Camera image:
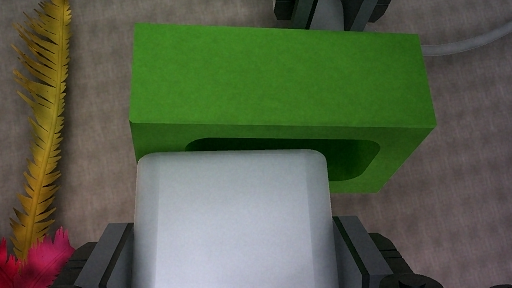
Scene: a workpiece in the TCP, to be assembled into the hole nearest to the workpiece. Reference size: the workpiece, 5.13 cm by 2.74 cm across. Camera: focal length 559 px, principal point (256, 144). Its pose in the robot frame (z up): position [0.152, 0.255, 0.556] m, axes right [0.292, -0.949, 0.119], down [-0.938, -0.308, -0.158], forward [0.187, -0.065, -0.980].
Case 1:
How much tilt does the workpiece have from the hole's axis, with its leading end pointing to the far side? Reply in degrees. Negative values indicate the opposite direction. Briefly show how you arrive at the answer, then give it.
If it were straight, the workpiece would be seen about 67° from end-on
It's seen about 67° from end-on
Its rear end leans 67 - 67 = 0°
Answer: 0
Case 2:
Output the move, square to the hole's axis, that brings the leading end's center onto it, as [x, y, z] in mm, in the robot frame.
[5.1, -12.0, 4.1]
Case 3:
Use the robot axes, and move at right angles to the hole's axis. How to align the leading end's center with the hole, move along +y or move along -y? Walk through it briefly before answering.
Move right ≈ 13.5 mm, along [0.34, -0.93, 0.12]
Move to the far side ≈ -2.6 mm, along [-0.23, -0.21, -0.95]
y: 13.5 × -0.93 + -2.6 × -0.21 = -12.0 mm
Answer: -y
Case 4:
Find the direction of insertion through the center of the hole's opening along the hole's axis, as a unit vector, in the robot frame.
[0.91, 0.29, -0.29]
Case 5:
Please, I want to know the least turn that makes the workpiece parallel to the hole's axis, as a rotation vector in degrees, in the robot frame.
[0, 0, 0]
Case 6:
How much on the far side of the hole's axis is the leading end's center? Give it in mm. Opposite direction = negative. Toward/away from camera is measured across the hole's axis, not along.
2.6
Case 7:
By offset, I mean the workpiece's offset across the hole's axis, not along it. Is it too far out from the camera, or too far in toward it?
Too far out from the camera, 2.6 mm.
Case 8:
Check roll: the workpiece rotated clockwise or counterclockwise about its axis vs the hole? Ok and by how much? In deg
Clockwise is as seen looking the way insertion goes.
counterclockwise, 5°
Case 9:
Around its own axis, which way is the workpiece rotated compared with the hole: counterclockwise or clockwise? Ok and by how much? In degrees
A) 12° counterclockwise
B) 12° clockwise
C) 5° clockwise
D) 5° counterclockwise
D
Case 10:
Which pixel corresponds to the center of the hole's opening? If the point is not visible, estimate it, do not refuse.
(279, 161)
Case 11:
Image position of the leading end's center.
(232, 167)
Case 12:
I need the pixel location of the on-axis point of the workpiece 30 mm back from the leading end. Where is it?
(234, 273)
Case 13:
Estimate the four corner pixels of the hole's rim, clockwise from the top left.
(185, 137), (387, 139), (356, 181), (184, 180)
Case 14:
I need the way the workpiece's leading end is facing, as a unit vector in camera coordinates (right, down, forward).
[-0.04, -0.90, 0.43]
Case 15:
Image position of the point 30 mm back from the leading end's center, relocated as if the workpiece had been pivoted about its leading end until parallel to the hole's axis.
(235, 273)
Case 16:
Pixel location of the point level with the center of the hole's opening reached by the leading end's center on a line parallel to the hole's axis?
(232, 167)
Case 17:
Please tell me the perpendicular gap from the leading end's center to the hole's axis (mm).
13.7 mm
